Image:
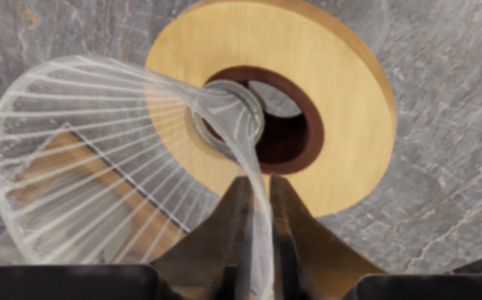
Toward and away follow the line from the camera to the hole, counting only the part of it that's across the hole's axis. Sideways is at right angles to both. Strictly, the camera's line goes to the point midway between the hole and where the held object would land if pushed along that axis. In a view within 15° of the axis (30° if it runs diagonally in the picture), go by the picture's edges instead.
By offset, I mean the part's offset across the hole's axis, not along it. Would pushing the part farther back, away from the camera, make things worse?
No
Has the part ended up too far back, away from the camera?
No
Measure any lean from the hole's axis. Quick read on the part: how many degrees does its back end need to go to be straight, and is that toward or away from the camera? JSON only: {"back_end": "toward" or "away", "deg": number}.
{"back_end": "away", "deg": 12}
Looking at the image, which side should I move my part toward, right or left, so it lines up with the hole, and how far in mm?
Right, 13 mm
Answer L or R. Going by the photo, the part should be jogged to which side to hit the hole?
R
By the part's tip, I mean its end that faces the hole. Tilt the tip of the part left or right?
Left
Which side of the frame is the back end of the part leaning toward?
Left
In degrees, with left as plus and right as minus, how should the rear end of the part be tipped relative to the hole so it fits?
-6°
